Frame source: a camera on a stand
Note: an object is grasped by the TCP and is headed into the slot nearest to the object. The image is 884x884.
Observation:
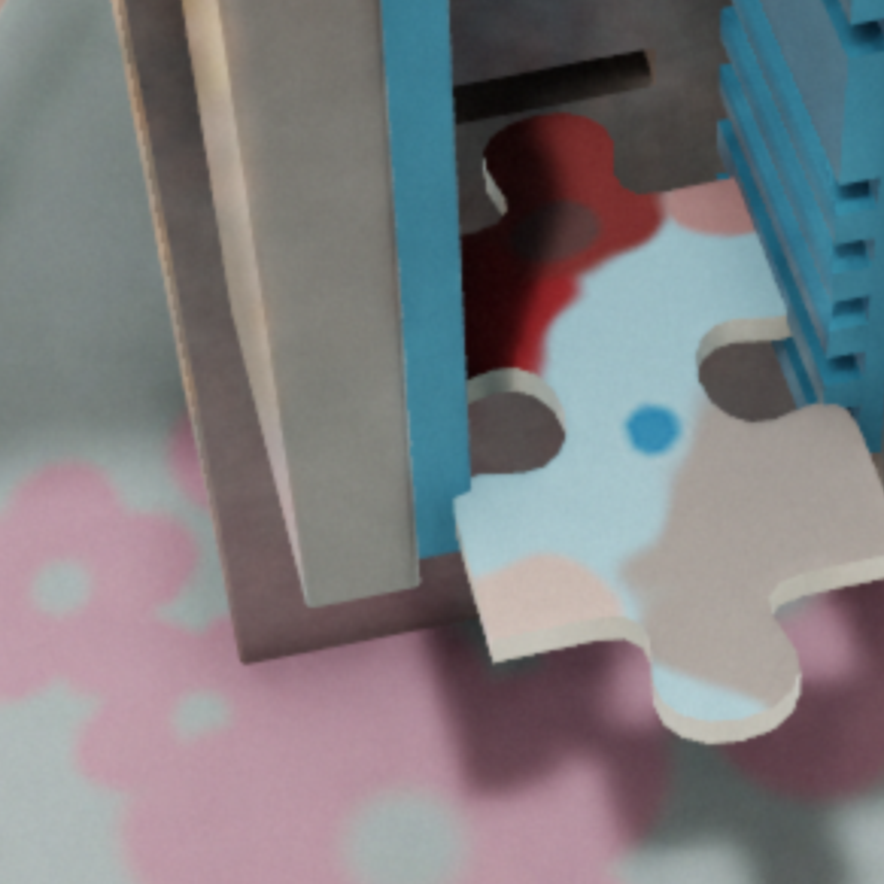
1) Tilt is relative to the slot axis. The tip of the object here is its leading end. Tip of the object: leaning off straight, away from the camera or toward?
Away
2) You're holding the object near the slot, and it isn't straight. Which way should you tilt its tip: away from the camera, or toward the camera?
toward
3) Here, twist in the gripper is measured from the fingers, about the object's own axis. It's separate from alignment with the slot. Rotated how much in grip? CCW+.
+1.8°
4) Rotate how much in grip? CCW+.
-1.8°
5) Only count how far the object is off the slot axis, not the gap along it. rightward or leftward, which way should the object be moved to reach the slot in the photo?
leftward
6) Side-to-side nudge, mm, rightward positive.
-3.9 mm
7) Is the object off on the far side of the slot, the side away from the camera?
Yes
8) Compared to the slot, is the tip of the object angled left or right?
Left.
